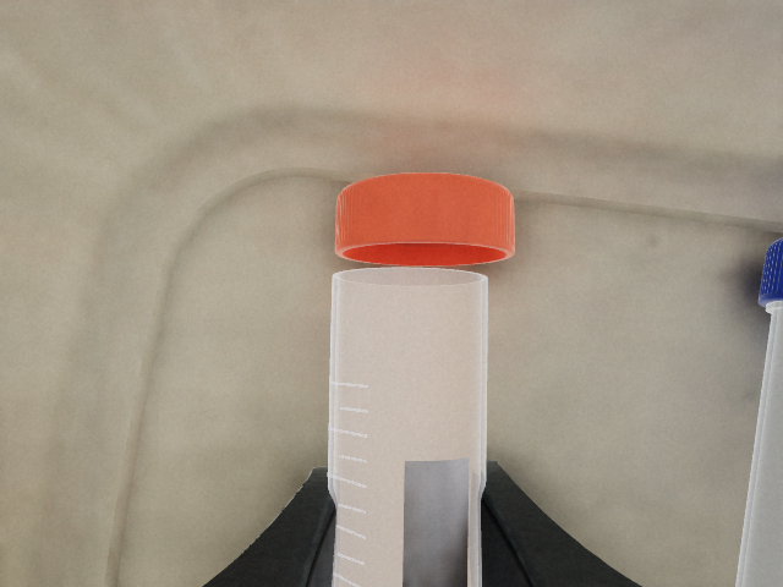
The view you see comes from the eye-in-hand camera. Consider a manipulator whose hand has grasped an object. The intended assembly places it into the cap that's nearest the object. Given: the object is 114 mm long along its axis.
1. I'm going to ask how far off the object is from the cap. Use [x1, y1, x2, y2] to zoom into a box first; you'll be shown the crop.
[170, 107, 650, 587]
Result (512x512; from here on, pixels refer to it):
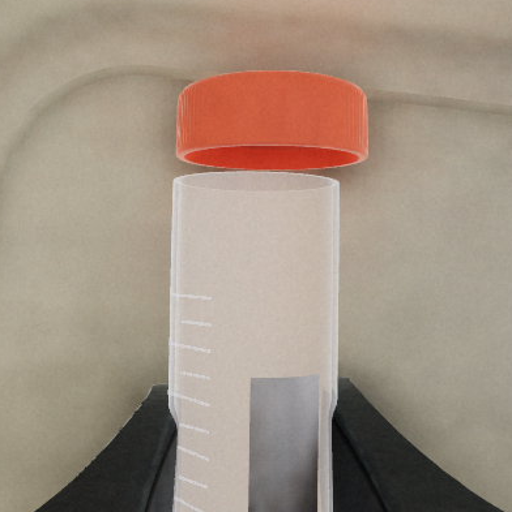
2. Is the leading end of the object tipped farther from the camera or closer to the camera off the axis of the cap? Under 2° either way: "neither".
neither
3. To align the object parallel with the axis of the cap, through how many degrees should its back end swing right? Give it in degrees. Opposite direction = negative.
0.2
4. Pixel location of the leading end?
(255, 182)
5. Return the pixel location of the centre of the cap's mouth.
(271, 159)
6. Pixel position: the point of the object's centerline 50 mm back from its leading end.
(251, 467)
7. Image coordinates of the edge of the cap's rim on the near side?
(272, 145)
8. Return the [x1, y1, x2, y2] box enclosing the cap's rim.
[183, 145, 359, 169]
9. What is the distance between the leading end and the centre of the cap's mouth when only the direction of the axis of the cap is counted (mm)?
4.6 mm
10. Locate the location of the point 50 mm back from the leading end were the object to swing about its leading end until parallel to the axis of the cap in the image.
(252, 465)
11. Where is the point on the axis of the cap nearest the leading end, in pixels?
(270, 183)
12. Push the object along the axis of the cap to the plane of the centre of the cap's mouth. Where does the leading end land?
(256, 157)
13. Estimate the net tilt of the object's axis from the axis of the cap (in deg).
1.4°
